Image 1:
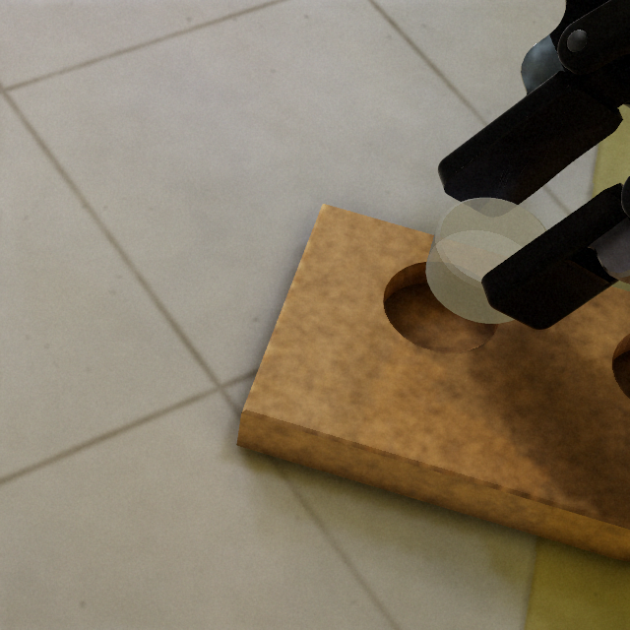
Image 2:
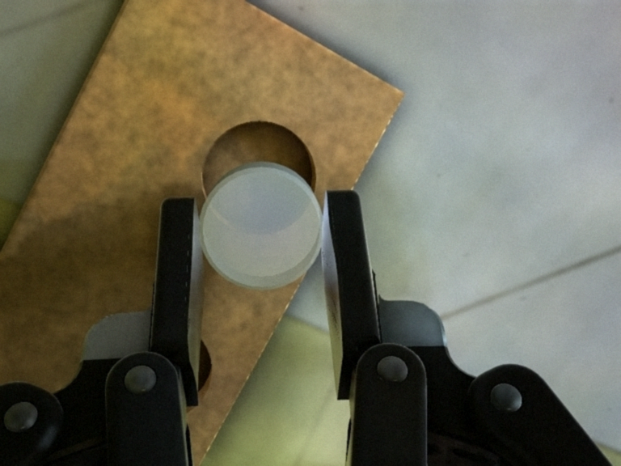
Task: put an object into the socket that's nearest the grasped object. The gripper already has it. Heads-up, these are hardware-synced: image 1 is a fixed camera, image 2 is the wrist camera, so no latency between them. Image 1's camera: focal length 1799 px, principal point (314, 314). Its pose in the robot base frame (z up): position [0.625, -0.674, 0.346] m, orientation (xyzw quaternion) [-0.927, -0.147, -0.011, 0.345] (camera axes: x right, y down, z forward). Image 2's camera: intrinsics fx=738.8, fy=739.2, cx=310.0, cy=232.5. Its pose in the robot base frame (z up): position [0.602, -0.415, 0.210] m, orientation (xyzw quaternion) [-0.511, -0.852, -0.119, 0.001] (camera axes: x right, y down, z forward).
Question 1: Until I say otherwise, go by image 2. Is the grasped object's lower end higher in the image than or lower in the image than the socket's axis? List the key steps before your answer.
Leading end at (261, 219), socket at (259, 178)
Gap along the axis ≈ 9.5 mm
Pushed straight in, it lands at (259, 212)
Its miss has a component of 33.8 px down in the image
Scale that way ≈ 4.08 px/mm
Offset = 33.8 / 4.08 = 8.3 mm
=> lower

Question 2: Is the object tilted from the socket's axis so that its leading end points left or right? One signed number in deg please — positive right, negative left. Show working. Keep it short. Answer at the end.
Leading end at (261, 219)
10 mm back along its center line: (261, 227)
If it were straight, that would be at (264, 228)
The difference has a component of 2.9 px left
At about 4.59 px/mm, that's 2.9 / 4.59 = 0.6 mm
Its tail end leans asin(0.6 / 10) = 3° that way, so its leading end points right
=> 3
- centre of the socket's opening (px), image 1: (442, 306)
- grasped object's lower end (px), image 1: (483, 276)
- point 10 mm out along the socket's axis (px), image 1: (449, 278)
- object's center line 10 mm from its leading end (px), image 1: (492, 249)
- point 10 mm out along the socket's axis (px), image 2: (261, 184)
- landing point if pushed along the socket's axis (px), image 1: (475, 302)

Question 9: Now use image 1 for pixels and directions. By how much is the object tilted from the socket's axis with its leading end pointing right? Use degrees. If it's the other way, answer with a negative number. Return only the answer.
-1

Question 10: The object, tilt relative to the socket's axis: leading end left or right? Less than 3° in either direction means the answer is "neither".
neither

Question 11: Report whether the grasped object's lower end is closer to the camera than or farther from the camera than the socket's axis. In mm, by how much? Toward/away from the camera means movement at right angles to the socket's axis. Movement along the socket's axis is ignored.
3.9 mm farther

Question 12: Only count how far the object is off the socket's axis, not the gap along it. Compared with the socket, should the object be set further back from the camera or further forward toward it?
Further forward
